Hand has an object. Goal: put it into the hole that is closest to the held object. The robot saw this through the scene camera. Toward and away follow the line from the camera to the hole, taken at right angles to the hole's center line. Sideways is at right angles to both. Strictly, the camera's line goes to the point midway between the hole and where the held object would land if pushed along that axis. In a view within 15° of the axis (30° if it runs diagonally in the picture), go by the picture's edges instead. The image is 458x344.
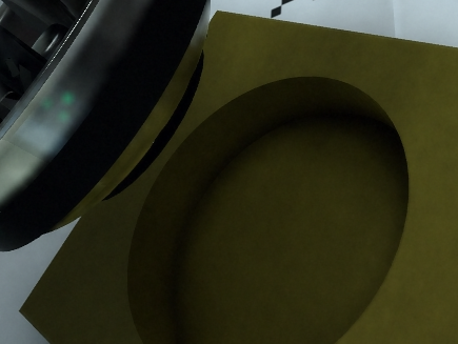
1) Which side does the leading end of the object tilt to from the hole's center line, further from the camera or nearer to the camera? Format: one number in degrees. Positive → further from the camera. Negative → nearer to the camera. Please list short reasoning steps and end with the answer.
If it were straight, the object would be seen about 57° from end-on
It's seen about 69° from end-on
Its rear end leans 69 - 57 = 12° further from the camera, so its leading end points nearer to the camera
Answer: -12

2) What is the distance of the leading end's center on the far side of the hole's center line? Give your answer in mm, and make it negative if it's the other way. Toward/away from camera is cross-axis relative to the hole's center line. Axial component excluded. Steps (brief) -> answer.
Leading end at (139, 115), hole at (253, 214)
Gap along the axis ≈ 38.9 mm
Pushed straight in, it lands at (241, 194)
Its miss has a component of 21.7 px further from the camera
Scale that way ≈ 2.84 px/mm
Offset = 21.7 / 2.84 = 7.6 mm
Answer: 7.6
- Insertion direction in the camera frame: [0.56, 0.54, 0.63]
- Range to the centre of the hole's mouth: 17.2 cm
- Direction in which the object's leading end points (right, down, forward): [0.72, 0.53, 0.45]
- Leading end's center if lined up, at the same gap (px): (149, 135)
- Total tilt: 13°
